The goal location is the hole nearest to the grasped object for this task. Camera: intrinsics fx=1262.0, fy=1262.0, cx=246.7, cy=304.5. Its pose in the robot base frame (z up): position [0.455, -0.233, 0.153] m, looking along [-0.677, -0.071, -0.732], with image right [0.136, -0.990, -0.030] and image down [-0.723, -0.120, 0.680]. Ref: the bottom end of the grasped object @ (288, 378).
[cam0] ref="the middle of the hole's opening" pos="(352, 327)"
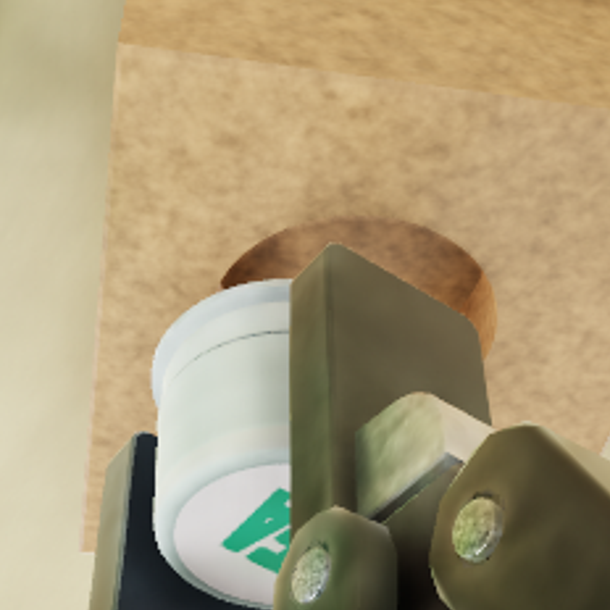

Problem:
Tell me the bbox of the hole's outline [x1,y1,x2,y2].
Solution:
[209, 215, 497, 422]
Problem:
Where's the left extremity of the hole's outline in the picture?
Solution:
(209, 329)
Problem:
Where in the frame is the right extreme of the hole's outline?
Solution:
(497, 324)
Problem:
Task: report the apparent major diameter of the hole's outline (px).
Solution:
288 px
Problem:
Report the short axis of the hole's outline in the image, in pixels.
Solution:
206 px
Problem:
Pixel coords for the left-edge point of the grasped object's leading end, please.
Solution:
(152, 382)
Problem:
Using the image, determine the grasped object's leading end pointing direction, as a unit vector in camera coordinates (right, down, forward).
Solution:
[0.01, -0.69, 0.73]
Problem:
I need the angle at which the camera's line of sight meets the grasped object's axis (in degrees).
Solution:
47 deg
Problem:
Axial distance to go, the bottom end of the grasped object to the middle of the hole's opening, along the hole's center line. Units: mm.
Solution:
16.0 mm
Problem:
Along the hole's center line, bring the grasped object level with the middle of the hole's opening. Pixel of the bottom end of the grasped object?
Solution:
(288, 289)
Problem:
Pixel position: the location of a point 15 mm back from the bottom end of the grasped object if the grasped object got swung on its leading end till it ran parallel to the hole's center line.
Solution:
(287, 475)
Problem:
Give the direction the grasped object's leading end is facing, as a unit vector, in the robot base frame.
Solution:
[0.00, 0.02, -1.00]
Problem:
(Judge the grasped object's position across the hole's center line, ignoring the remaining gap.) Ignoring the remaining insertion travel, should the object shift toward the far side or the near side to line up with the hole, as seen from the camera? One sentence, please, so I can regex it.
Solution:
It should shift toward the far side.
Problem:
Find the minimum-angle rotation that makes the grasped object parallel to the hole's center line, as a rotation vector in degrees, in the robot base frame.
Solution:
[-1, 0, 0]
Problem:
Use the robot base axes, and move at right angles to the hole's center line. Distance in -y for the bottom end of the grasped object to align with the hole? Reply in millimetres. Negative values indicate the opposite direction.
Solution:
9.4
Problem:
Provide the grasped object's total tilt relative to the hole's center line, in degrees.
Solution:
1 deg
